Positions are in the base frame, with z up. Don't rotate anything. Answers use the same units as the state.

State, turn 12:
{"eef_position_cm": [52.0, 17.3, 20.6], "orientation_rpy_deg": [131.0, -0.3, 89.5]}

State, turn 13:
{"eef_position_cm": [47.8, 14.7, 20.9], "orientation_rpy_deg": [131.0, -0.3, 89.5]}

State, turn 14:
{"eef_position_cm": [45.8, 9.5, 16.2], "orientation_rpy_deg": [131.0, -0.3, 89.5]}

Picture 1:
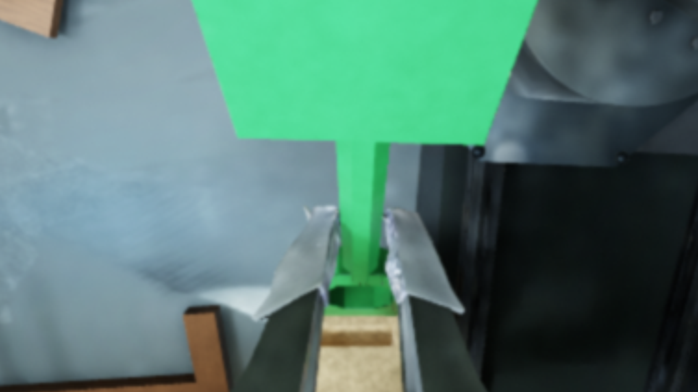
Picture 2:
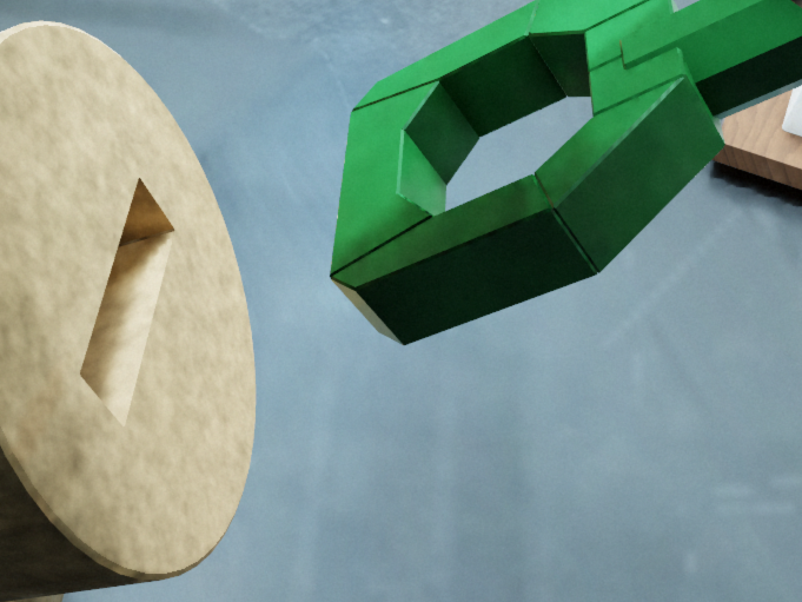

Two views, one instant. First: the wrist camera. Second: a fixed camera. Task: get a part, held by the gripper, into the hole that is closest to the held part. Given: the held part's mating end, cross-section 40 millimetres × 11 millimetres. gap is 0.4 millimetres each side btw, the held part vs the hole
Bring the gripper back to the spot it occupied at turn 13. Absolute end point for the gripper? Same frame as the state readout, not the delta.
[47.8, 14.7, 20.9]
